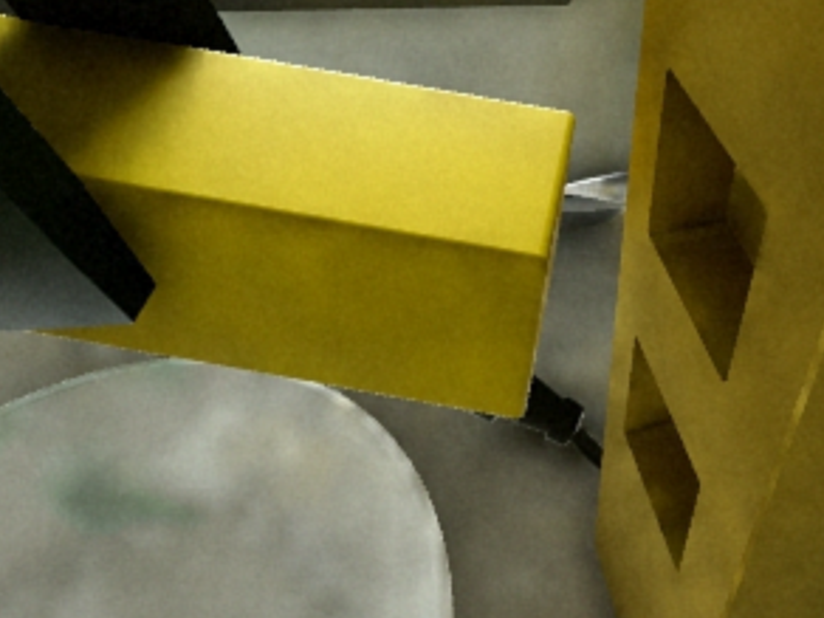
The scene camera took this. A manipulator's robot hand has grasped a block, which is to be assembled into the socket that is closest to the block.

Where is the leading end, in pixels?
(551, 265)
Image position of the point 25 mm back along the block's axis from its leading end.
(349, 230)
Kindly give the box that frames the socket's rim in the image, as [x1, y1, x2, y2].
[647, 64, 768, 386]
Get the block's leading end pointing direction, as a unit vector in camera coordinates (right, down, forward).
[0.99, 0.17, -0.02]
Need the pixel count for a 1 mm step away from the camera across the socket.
2.9
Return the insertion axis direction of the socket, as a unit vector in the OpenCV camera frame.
[0.96, -0.16, 0.21]
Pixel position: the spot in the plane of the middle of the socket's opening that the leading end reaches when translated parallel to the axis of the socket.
(694, 238)
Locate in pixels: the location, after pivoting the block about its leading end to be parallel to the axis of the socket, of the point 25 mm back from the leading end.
(341, 304)
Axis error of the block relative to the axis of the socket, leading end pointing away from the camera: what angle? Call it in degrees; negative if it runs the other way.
-11.8
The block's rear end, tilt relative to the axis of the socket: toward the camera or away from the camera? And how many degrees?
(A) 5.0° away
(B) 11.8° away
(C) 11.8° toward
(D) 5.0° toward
B
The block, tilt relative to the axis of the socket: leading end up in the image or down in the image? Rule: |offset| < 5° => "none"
down
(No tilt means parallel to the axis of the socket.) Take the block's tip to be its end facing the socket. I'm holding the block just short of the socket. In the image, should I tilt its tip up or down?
Up
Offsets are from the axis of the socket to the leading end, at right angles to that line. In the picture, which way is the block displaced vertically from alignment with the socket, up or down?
Down
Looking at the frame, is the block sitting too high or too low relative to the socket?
Too low
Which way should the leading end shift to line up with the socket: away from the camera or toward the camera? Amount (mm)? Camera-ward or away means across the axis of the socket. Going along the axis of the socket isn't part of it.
toward, 1 mm
